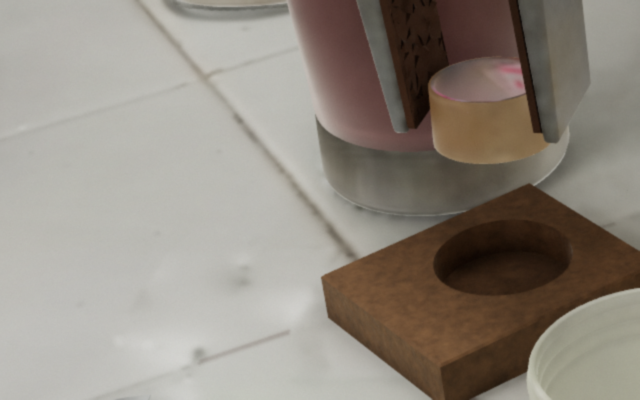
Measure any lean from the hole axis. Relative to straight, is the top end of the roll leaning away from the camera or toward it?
It leans 3.9 degrees away from the camera.
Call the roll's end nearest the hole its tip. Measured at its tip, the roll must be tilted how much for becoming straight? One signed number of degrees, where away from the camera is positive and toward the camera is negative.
+3.9°
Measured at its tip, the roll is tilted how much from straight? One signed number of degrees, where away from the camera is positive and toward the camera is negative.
-3.9°
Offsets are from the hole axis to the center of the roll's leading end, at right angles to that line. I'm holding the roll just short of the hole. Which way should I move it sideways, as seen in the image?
Left.
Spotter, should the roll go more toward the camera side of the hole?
Yes
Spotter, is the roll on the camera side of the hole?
No
